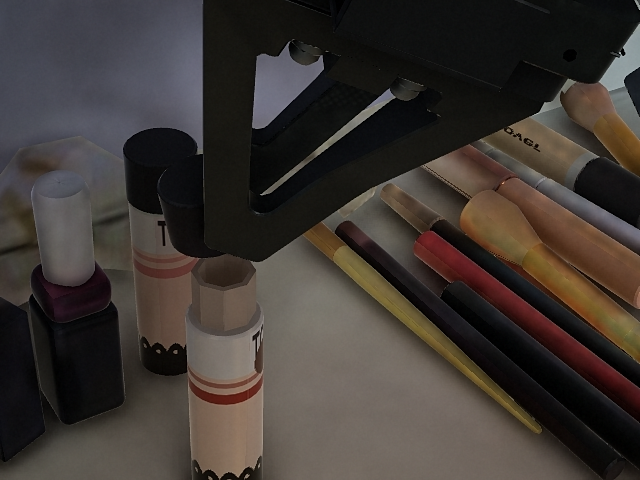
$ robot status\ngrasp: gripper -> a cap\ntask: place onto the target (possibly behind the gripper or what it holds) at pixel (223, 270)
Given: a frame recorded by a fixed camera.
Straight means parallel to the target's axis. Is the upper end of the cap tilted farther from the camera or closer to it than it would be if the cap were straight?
closer
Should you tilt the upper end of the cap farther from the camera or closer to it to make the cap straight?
farther
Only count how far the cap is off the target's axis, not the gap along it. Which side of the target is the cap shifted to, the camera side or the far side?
The far side, 3.2 mm.
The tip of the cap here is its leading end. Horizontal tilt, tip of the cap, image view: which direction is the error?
Right
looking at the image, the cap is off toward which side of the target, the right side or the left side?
the left side
